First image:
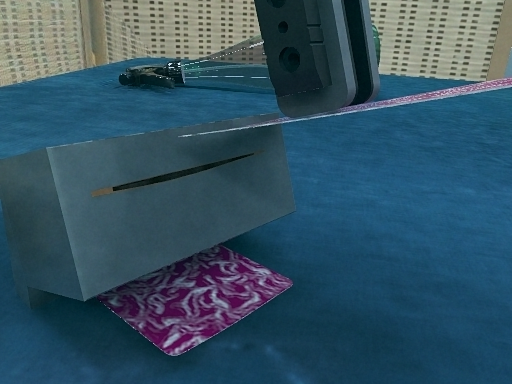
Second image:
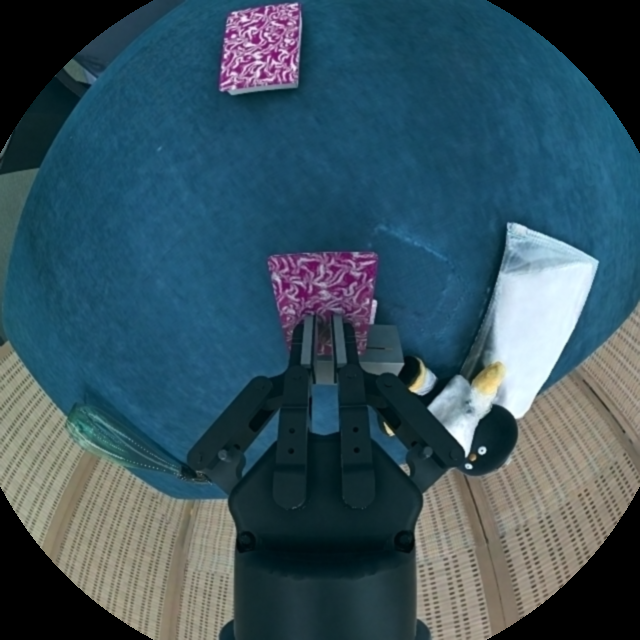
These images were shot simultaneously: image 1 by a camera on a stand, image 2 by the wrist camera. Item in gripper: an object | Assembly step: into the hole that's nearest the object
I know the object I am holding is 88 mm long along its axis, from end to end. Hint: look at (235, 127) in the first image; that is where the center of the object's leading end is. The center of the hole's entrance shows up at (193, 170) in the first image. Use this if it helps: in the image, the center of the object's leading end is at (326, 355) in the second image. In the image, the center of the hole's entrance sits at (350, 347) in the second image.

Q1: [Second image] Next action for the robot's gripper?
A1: Tilt the object's back end 5° to the right, pivoting on its leading end. Shift the object 16.8 mm to the right and 13.9 mm away from the viewer. Then guide it straight in.
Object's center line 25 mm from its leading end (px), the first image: (298, 117)
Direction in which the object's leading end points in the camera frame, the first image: [-0.78, 0.04, 0.62]
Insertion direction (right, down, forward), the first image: [-0.73, 0.04, 0.68]
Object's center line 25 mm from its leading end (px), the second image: (325, 333)
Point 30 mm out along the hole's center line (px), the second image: (355, 322)
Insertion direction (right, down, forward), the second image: [-0.04, 0.67, 0.74]
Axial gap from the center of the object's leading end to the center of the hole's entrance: 3.5 mm
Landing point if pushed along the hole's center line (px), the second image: (326, 357)
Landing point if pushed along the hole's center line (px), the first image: (228, 128)
